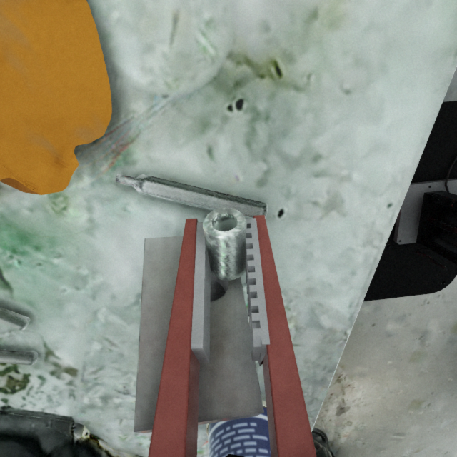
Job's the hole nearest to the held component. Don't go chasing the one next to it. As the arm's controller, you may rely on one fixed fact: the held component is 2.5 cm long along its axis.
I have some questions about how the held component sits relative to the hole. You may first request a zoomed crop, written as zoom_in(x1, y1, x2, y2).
zoom_in(150, 180, 290, 320)
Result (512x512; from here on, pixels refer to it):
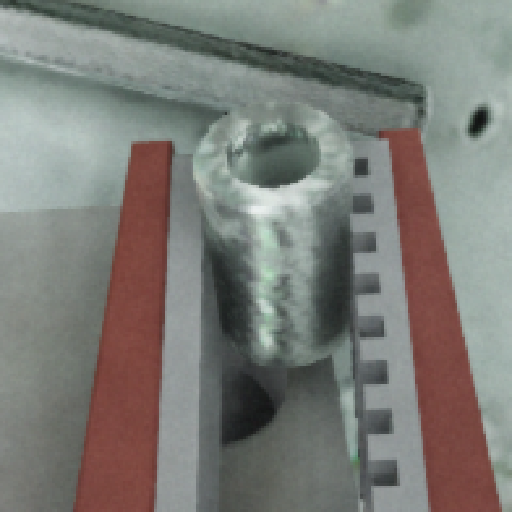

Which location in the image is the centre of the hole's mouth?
(205, 376)

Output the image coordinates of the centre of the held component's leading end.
(286, 317)

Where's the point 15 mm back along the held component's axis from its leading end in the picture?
(278, 228)

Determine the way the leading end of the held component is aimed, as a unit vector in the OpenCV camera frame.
[0.05, 0.66, 0.75]

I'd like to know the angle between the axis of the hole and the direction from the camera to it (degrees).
26

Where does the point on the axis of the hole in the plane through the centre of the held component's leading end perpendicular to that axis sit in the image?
(205, 321)

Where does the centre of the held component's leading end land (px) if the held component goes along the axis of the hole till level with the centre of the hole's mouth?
(279, 372)

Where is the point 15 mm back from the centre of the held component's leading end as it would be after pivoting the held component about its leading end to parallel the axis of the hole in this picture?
(297, 237)

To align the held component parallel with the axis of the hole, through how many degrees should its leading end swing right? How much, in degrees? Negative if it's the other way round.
-7

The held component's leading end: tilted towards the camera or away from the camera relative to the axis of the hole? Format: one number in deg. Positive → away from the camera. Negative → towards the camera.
-4

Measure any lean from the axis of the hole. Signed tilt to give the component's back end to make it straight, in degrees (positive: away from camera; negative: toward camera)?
-4°

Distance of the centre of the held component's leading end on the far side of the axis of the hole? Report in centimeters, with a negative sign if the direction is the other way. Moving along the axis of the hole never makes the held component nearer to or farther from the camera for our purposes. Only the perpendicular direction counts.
0.11

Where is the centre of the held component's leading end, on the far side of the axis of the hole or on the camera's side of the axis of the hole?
Far side
